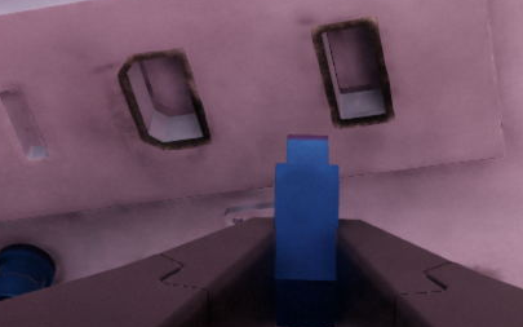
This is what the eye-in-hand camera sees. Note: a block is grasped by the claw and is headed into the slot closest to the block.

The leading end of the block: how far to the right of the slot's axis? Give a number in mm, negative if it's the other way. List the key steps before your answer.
Leading end at (307, 179), slot at (354, 75)
Gap along the axis ≈ 27.1 mm
Pushed straight in, it lands at (308, 80)
Its miss has a component of 45.9 px to the left
Scale that way ≈ 5.41 px/mm
Offset = 45.9 / 5.41 = 8.5 mm
Answer: -8.5
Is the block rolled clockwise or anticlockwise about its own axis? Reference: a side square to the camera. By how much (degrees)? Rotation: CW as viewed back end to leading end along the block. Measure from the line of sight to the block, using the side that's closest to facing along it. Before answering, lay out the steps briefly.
Across its leading end, its midline runs from (287, 179) to (327, 180)
Square to the camera, that would run from (287, 179) to (327, 180)
So it's rolled about 0°
Answer: 0°
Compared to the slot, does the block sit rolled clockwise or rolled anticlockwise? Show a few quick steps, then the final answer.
Across its leading end, its midline runs from (287, 179) to (327, 180)
Matched to the slot, that would run from (287, 182) to (327, 177)
So it's rolled about 12° clockwise
Answer: Clockwise
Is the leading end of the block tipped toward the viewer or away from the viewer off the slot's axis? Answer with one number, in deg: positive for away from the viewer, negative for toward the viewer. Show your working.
If it were straight, the block would be seen about 42° from end-on
It's seen about 41° from end-on
Its back end leans 42 - 41 = 1° toward the viewer, so its leading end points away from the viewer
Answer: 1
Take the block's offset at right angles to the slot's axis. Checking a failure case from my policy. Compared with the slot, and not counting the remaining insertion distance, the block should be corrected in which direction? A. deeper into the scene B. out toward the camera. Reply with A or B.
B
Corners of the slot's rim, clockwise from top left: (320, 32), (369, 25), (386, 115), (340, 122)
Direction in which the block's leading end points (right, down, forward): [0.08, -0.50, 0.86]
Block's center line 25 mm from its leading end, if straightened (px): (306, 300)
